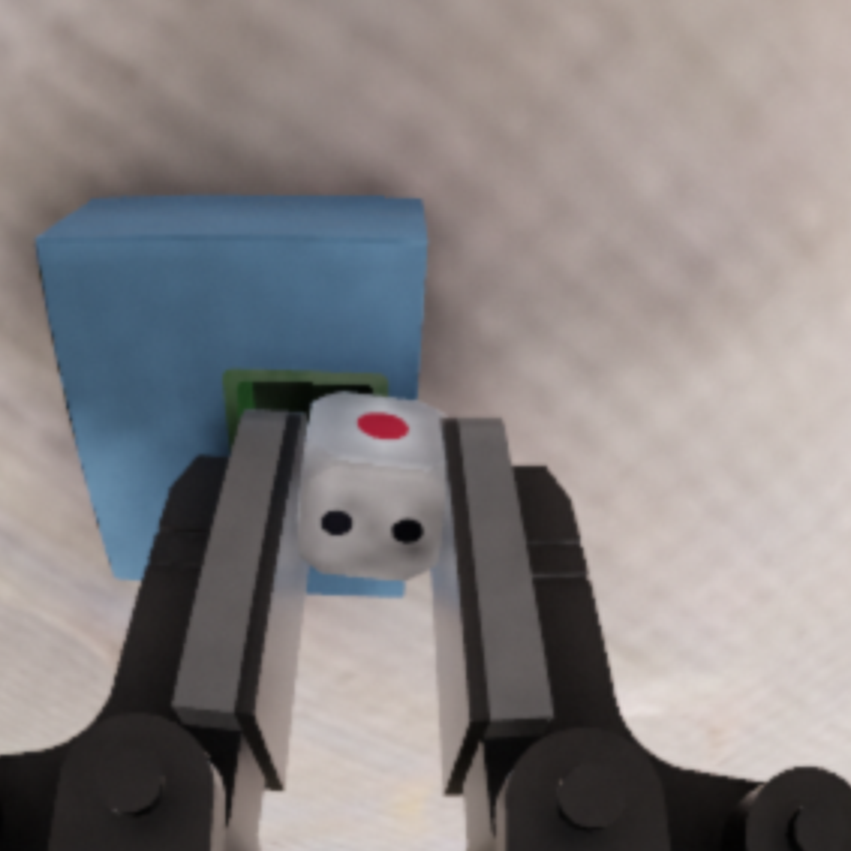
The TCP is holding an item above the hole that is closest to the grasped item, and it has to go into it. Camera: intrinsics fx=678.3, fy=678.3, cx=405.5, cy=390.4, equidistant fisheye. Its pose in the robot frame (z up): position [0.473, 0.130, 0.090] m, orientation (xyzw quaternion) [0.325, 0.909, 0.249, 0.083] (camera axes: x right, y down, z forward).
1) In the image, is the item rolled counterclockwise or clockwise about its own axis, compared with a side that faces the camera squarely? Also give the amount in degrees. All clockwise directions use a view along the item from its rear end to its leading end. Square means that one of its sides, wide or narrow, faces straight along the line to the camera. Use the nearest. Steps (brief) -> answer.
Across its leading end, its midline runs from x=308, y=442 to x=437, y=457
Square to the camera, that would run from x=308, y=448 to x=438, y=451
So it's rolled about 7° clockwise
Final answer: clockwise, 7 degrees

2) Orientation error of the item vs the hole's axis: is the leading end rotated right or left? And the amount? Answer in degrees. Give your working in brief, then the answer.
Leading end at x=373, y=450
10 mm back along its center line: x=372, y=497
If it were straight, that would be at x=370, y=501
The difference has a component of 1.2 px right
At about 8.85 px/mm, that's 1.2 / 8.85 = 0.1 mm
Its rear end leans asin(0.1 / 10) = 1° that way, so its leading end points left
Final answer: left, 1 degree

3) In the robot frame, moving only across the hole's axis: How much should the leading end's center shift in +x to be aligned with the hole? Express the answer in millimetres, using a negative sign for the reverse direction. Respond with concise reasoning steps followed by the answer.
Move right ≈ -8.5 mm, along [-0.67, 0.74, 0.00]
Move away from the camera ≈ 1.0 mm, along [0.74, 0.67, 0.00]
x: -8.5 × -0.67 + 1.0 × 0.74 = 6.4 mm
Final answer: 6.4

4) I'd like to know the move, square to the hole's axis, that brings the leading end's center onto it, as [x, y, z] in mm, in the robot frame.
[6.4, -5.7, 0.0]

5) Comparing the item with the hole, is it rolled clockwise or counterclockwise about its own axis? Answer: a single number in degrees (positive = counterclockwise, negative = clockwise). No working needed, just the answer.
-7

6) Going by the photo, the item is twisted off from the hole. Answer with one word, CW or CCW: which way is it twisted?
CW

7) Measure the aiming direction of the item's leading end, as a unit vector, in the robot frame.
[0.05, 0.02, -1.00]

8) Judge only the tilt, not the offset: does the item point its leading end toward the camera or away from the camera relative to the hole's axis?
away

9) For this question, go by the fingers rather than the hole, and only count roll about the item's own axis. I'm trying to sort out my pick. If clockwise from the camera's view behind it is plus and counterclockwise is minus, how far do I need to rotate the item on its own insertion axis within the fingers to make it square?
-7°

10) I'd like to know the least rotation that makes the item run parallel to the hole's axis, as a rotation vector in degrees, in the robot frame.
[-1, 3, 0]

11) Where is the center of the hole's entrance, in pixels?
x=306, y=441

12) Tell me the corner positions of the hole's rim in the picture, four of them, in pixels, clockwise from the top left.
x=235, y=380, x=374, y=385, x=372, y=495, x=246, y=489

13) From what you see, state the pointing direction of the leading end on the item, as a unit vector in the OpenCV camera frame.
[-0.03, -0.46, 0.89]

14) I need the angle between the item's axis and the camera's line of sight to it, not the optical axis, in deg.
33 degrees

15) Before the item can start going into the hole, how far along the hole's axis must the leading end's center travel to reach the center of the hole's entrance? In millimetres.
1.6 mm

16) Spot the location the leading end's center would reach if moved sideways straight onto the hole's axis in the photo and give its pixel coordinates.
x=305, y=448

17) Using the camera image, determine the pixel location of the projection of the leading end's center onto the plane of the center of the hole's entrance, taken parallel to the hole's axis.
x=373, y=443
